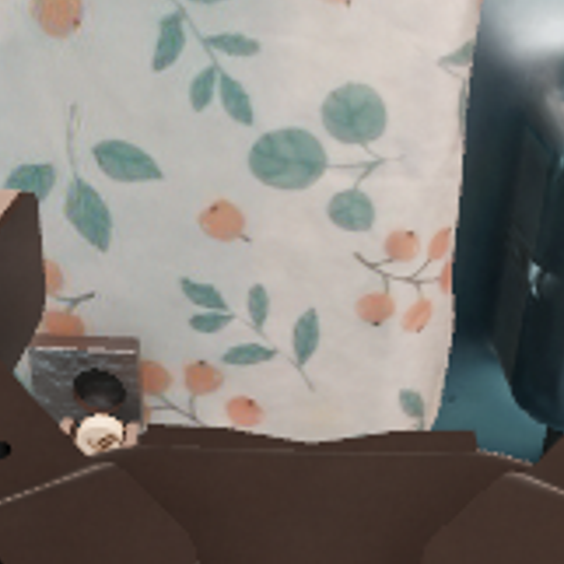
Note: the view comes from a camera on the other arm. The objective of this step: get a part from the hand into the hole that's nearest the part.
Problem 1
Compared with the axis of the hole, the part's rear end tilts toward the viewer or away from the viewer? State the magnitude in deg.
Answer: Hard to tell from this view: probably between 9 degrees toward and 22 degrees away. I'd look again from closer, or from another side.
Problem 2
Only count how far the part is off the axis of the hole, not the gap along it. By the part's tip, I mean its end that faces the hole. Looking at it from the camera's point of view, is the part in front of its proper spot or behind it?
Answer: behind
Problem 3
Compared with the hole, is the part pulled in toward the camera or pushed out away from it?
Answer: Pushed out
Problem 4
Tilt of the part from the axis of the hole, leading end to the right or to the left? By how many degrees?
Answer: Hard to tell from this view: probably between 15 degrees left and 15 degrees right. A closer look or another angle would help.
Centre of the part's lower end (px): (103, 435)
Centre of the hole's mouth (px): (98, 392)
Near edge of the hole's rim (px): (105, 371)
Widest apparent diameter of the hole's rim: 55 px
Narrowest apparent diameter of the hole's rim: 44 px
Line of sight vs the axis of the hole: 34 degrees
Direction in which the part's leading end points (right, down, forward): [-0.05, -0.20, 0.98]
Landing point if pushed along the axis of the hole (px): (111, 408)
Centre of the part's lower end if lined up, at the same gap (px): (89, 419)
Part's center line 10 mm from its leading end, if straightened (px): (99, 446)
